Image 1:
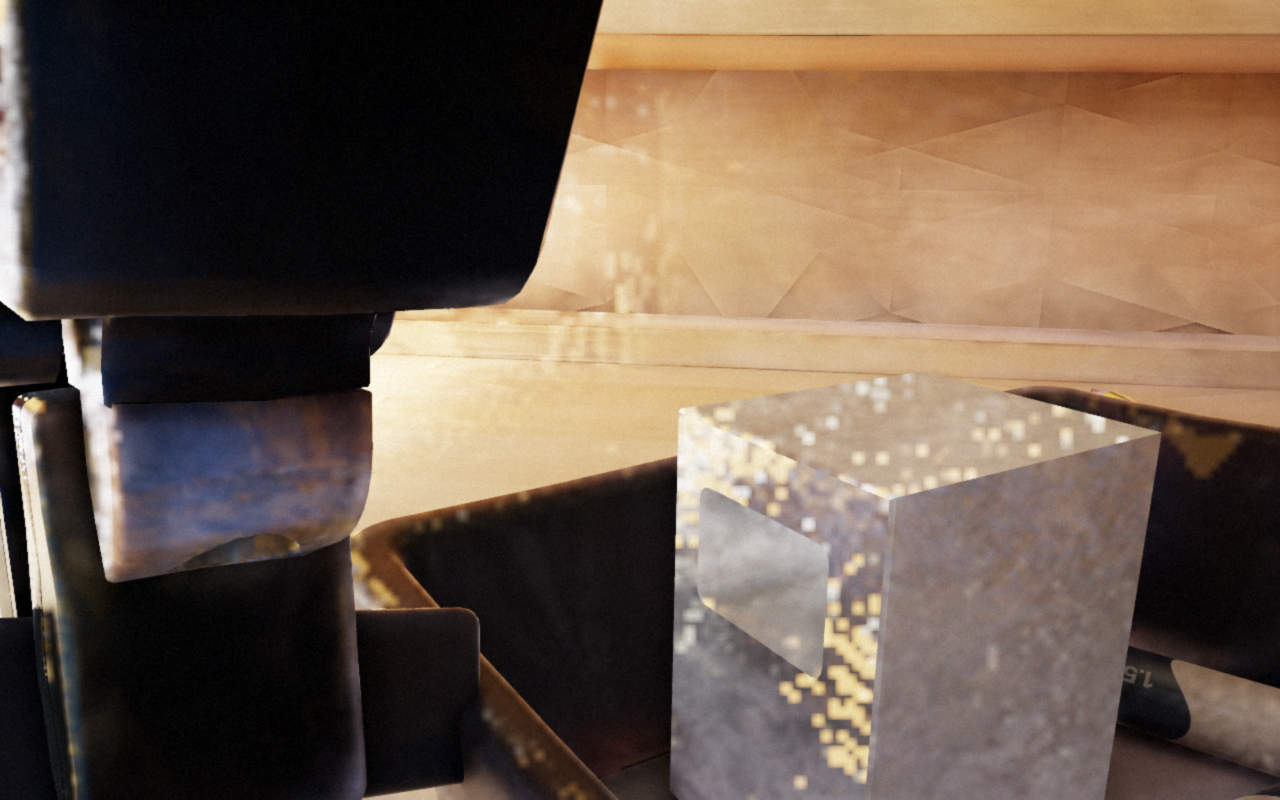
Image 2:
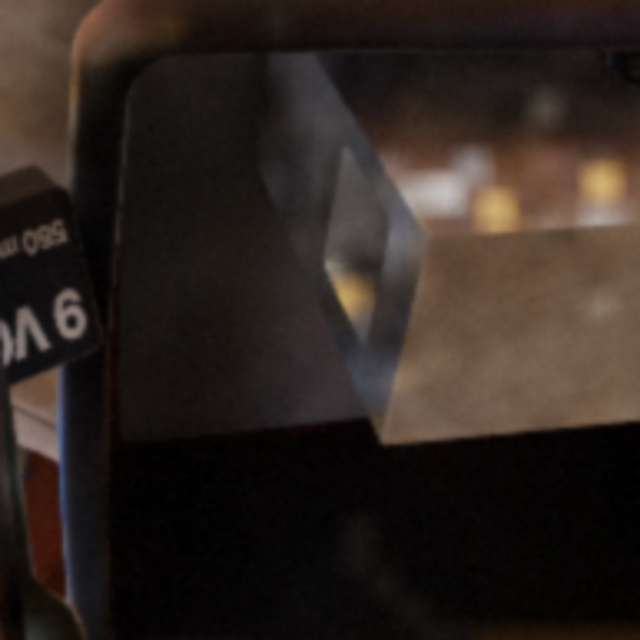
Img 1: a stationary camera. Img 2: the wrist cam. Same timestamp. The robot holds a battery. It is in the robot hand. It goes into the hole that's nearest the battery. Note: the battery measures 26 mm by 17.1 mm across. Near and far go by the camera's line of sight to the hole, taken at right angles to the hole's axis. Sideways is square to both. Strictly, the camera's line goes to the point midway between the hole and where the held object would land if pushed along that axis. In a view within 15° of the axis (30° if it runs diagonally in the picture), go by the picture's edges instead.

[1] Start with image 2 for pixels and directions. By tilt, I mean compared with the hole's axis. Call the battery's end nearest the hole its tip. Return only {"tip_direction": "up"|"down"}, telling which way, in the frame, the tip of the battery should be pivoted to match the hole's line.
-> {"tip_direction": "down"}
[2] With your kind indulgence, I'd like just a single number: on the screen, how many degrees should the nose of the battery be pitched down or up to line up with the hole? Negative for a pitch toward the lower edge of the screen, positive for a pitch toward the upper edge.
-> -15°
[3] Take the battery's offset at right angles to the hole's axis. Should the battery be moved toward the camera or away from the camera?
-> toward the camera
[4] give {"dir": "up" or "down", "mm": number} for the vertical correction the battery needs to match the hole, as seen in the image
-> {"dir": "down", "mm": 2}
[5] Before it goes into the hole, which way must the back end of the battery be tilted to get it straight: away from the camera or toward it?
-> The back end must be tilted 7° away from the camera.
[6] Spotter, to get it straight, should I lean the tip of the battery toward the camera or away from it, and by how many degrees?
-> Toward the camera, 7°
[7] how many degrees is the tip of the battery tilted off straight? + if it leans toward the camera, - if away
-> -7°
